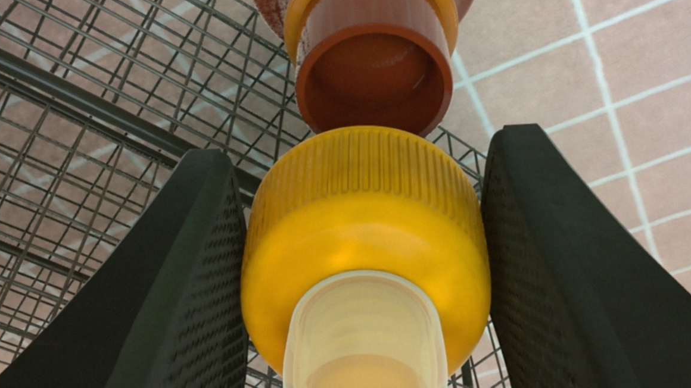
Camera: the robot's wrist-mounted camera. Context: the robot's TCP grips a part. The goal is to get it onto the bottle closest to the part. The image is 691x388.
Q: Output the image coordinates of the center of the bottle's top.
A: (374, 94)

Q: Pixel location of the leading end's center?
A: (365, 229)

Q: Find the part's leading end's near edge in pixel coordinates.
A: (358, 123)

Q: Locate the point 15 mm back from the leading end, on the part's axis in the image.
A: (366, 294)

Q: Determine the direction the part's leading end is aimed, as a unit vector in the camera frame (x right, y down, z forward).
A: [0.02, -0.45, 0.89]

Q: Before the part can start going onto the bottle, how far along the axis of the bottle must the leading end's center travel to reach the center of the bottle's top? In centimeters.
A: 1.9 cm

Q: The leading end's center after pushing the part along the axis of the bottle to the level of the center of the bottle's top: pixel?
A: (361, 145)

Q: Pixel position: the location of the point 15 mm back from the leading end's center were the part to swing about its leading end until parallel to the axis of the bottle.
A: (368, 315)

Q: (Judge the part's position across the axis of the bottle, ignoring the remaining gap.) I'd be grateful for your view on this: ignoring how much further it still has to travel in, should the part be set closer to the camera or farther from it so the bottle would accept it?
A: closer

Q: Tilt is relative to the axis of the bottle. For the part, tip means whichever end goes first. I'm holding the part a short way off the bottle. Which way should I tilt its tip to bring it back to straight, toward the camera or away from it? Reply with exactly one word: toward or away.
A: toward

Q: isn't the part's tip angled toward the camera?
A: no
